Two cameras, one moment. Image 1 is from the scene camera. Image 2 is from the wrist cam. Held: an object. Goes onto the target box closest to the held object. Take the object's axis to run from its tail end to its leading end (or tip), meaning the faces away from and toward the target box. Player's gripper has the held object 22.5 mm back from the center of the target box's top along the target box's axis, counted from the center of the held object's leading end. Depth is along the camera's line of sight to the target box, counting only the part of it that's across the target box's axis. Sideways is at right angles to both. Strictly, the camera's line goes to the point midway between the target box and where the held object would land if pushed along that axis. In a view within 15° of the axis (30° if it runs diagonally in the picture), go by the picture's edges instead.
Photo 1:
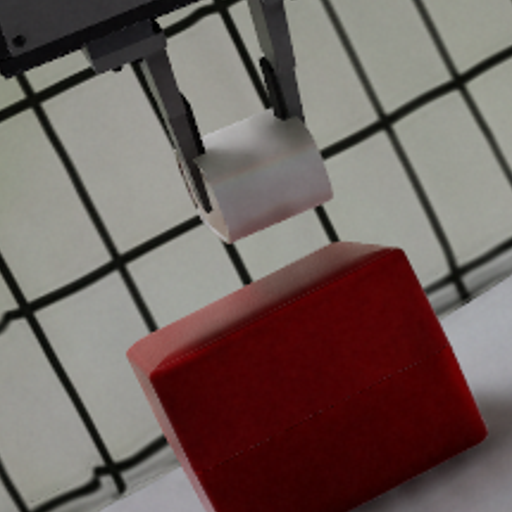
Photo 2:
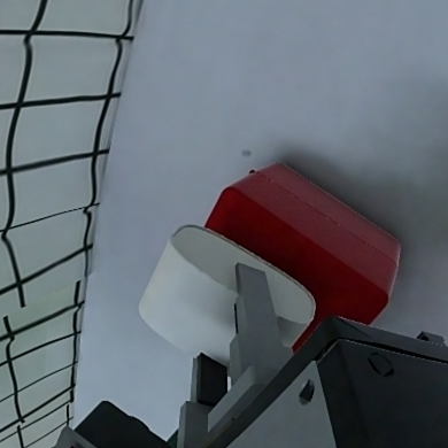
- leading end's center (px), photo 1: [267, 216]
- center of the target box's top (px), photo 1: [251, 294]
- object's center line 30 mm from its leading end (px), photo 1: [240, 144]
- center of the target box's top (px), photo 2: [259, 311]
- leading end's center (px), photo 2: [236, 287]
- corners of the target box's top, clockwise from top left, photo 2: [228, 206], [368, 305], [283, 396], [171, 311]
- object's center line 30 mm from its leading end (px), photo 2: [216, 320]
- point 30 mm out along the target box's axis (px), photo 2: [235, 339]
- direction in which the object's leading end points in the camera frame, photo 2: [0.32, -0.22, 0.92]
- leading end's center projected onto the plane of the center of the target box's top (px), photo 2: [254, 269]
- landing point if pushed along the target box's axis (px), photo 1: [293, 268]
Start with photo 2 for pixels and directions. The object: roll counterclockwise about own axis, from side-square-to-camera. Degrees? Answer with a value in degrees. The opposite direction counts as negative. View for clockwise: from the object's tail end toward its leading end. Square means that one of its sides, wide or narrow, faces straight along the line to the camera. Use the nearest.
-2
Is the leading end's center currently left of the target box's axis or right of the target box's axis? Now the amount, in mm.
left, 17 mm
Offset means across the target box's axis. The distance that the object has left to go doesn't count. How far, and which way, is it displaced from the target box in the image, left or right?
17 mm left
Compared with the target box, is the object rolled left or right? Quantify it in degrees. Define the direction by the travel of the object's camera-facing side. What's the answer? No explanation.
0°
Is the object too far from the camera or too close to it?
Too close to the camera, by 19 mm.
